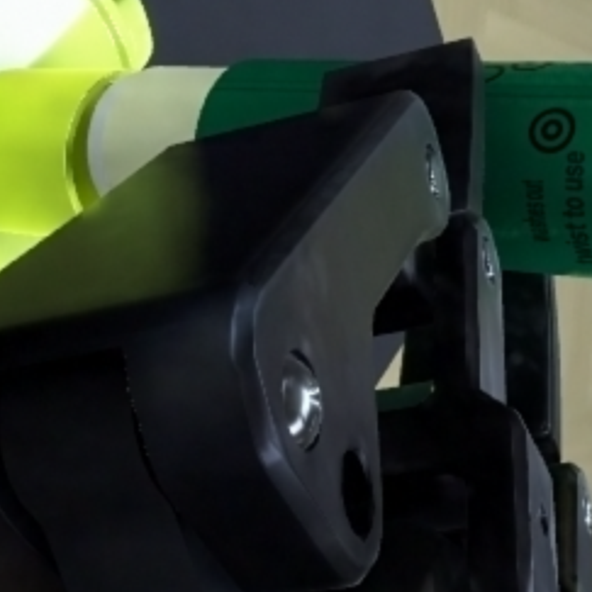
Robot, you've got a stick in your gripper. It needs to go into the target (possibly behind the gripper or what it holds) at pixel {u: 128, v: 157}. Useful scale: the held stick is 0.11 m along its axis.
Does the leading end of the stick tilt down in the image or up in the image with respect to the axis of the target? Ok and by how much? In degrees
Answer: 0°
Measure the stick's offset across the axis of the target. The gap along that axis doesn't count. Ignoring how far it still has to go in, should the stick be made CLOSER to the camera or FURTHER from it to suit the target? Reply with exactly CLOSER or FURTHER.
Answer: FURTHER
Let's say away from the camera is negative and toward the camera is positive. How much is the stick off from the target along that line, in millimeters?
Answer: +1.6 mm
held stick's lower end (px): (135, 145)
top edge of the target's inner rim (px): (133, 77)
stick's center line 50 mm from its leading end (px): (384, 158)
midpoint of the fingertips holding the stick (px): (448, 169)
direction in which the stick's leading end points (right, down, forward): [-0.85, -0.04, 0.52]
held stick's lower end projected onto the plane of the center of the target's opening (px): (123, 144)
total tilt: 0°
